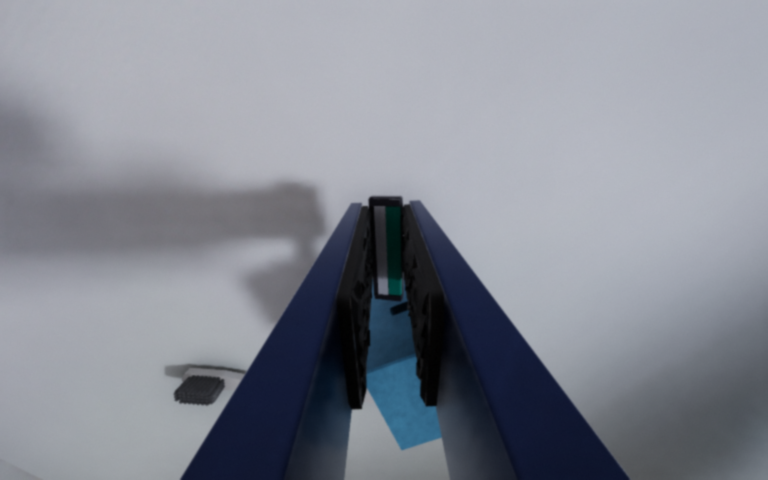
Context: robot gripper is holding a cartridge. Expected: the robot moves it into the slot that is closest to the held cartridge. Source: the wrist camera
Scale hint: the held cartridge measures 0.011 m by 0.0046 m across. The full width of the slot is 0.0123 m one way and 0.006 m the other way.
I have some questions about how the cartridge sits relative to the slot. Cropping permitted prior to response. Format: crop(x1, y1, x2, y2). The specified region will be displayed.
crop(290, 180, 470, 360)
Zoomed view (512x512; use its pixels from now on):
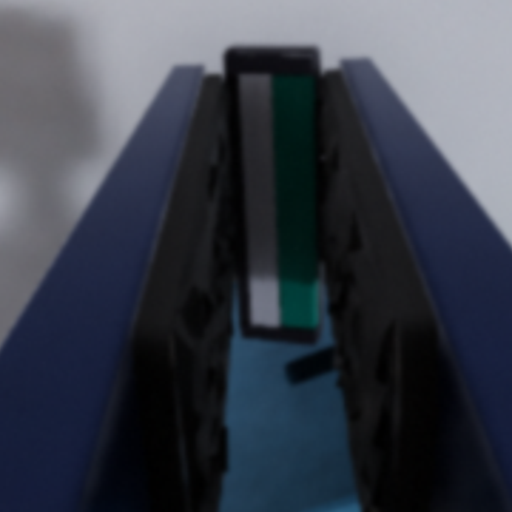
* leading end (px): (280, 334)
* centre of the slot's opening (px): (327, 359)
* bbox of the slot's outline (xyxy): [284, 334, 370, 384]
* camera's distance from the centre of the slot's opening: 10.1 cm
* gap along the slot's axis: 6.5 mm
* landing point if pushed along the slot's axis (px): (299, 373)
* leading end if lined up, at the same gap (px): (309, 320)
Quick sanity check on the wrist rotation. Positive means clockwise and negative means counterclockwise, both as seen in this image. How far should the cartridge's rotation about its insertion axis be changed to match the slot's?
-16°
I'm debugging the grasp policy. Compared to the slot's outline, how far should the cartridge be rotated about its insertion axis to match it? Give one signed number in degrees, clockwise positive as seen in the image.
-16°
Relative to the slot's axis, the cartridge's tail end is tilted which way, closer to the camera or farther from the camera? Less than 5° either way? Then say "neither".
closer
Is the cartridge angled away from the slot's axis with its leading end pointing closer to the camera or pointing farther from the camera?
farther
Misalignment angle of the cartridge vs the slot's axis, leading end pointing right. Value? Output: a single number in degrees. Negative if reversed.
-19
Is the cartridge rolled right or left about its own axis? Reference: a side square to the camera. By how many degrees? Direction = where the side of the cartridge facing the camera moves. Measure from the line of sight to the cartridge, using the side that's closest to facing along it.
13° left
